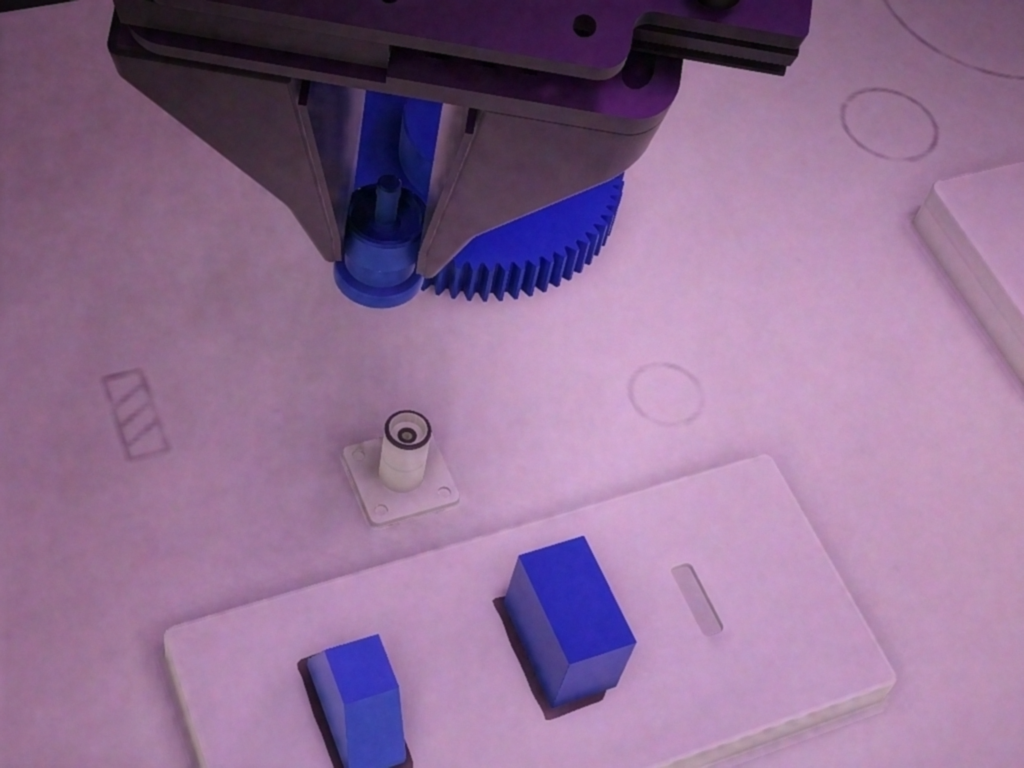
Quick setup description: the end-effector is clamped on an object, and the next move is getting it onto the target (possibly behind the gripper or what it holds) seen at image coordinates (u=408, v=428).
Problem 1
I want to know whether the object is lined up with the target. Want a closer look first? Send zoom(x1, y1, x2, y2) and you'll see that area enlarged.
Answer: zoom(100, 110, 510, 520)
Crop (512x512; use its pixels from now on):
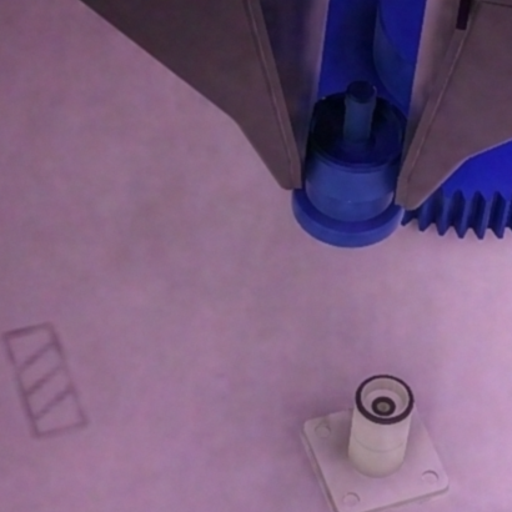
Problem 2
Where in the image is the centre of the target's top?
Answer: [384, 397]
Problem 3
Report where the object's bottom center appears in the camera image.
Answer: [347, 206]
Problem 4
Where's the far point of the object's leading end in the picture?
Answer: [353, 163]
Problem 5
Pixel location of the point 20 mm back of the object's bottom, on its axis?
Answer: [360, 103]
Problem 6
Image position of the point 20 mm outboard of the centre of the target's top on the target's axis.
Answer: [397, 315]
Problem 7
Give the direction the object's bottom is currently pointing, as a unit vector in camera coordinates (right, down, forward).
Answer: [-0.14, 0.58, 0.80]
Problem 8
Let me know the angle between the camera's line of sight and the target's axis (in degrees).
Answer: 34.1°
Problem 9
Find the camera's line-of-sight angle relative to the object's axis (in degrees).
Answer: 39.4°
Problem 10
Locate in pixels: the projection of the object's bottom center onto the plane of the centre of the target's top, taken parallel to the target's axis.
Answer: [330, 352]
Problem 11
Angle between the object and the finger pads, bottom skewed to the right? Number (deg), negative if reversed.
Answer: 0.1
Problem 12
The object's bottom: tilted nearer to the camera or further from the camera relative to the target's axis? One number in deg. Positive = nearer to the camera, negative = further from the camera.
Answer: 0.1
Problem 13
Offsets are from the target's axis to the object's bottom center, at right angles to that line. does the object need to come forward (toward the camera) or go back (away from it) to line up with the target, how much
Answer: forward, 7 mm
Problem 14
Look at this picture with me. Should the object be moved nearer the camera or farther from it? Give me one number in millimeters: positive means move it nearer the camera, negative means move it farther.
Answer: +7 mm
